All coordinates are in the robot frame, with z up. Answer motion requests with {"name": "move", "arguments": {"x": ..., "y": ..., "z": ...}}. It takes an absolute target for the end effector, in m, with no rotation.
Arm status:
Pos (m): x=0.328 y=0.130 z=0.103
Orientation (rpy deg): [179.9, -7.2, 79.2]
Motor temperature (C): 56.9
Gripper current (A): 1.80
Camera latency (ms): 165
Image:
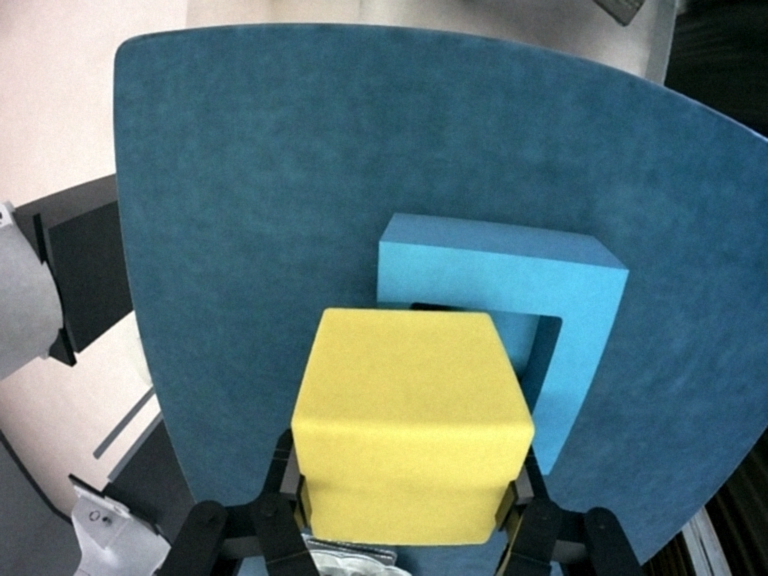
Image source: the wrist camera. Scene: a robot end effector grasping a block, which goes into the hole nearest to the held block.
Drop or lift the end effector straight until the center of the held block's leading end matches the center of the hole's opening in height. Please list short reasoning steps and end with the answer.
Now at x=0.328 y=0.130 z=0.103
Move by x=0.000 y=0.000 z=-0.011
x: 0.328 + 0.000 = 0.328
y: 0.130 + 0.000 = 0.130
z: 0.103 - 0.011 = 0.092
Answer: {"name": "move", "arguments": {"x": 0.328, "y": 0.130, "z": 0.092}}

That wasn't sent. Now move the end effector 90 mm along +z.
{"name": "move", "arguments": {"x": 0.328, "y": 0.130, "z": 0.193}}
